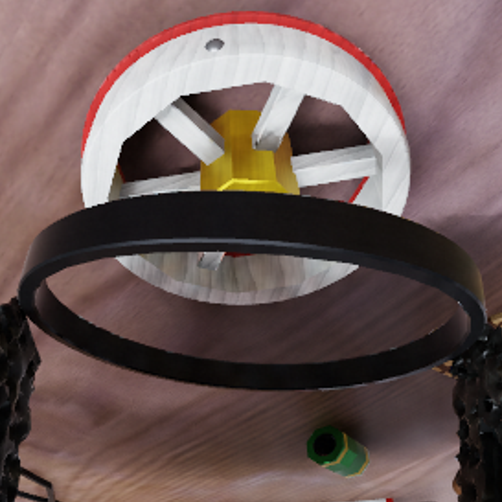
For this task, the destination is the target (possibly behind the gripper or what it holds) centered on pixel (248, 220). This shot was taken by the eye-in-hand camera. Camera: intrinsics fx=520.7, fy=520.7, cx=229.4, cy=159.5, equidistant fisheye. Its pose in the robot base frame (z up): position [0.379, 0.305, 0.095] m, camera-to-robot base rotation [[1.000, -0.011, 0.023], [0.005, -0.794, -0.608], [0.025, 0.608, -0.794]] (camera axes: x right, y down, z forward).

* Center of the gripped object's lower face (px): (251, 312)
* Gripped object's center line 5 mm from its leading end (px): (249, 341)
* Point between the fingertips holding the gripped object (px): (248, 348)
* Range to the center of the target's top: 9.8 cm
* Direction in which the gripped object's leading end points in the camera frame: [0.08, -0.80, 0.59]
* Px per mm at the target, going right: 5.3
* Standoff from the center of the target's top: 21 mm
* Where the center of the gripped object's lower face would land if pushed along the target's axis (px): (245, 221)

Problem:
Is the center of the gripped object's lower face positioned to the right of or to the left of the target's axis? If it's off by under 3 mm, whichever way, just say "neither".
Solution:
neither

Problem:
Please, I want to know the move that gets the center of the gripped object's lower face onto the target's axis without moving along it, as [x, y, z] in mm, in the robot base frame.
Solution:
[0.6, 0.3, 0.0]

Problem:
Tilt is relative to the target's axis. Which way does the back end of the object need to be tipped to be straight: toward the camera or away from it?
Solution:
The back end needs to be tipped toward the camera.

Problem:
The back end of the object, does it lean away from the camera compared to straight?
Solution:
Yes

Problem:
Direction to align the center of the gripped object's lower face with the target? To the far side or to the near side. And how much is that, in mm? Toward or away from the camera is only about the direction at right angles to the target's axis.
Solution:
0 mm

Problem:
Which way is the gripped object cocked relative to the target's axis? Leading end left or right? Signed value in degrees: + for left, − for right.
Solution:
-7

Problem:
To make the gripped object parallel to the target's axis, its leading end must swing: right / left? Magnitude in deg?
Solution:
Left, 7 degrees

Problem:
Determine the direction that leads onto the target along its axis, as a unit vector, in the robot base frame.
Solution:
[0.00, 0.00, -1.00]
